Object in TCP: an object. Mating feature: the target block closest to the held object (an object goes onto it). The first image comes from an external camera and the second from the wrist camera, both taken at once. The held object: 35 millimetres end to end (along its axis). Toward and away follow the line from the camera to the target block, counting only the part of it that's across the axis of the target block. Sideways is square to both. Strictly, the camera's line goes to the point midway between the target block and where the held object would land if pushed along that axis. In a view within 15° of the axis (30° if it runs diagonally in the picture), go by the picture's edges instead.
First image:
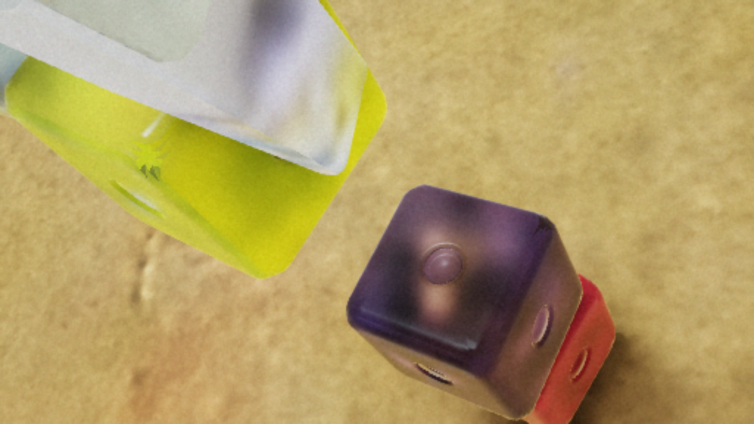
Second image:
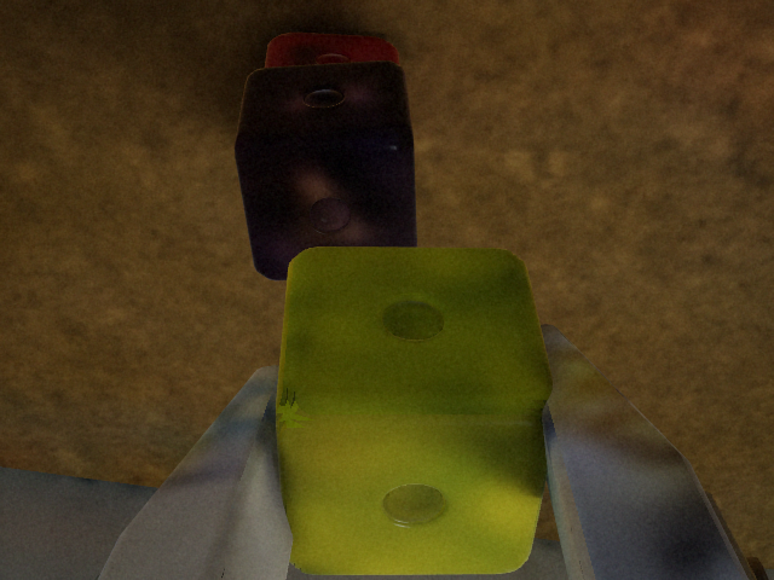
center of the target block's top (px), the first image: (442, 265)
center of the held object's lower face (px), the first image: (263, 166)
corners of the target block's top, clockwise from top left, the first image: (409, 177), (551, 214), (480, 368), (337, 313)
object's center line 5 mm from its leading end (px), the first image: (248, 150)
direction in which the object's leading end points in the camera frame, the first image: [0.37, 0.50, 0.78]
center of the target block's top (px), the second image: (330, 215)
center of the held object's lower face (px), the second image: (403, 327)
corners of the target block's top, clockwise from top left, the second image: (234, 148), (410, 137), (415, 275), (258, 285)
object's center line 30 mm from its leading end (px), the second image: (411, 474)
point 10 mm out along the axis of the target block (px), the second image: (329, 244)
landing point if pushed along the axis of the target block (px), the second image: (391, 175)
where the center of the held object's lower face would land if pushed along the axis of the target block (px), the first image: (371, 284)
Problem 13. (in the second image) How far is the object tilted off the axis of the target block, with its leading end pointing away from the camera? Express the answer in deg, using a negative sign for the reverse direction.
-0.3
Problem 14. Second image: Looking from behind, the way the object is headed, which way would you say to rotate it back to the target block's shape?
Counterclockwise.
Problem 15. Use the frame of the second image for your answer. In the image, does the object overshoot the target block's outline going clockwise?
Yes.
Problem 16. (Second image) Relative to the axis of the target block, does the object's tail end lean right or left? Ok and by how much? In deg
left, 0.7 degrees
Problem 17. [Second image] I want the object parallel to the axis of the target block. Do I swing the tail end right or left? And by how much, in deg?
right, 0.7 degrees
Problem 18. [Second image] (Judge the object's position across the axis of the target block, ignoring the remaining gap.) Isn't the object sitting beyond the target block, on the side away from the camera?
No
